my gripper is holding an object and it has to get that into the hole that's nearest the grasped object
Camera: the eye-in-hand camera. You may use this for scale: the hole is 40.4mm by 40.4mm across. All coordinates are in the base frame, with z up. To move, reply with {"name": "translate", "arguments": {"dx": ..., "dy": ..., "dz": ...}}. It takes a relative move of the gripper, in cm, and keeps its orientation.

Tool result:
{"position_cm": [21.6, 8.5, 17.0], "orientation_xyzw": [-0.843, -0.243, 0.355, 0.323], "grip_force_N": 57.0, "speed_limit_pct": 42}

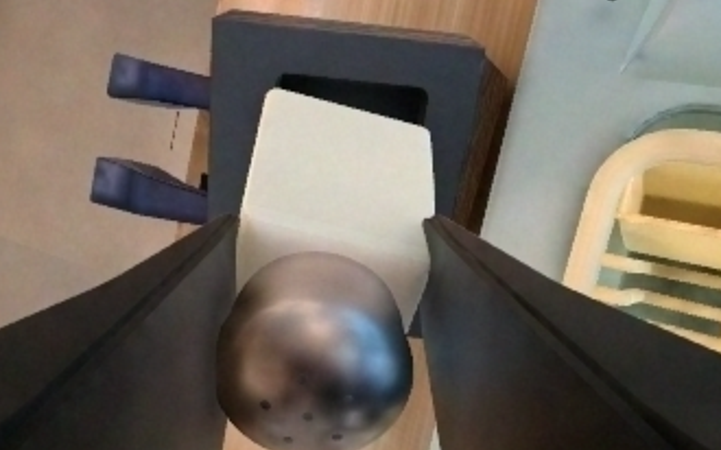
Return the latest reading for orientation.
[-0.843, -0.243, 0.355, 0.323]
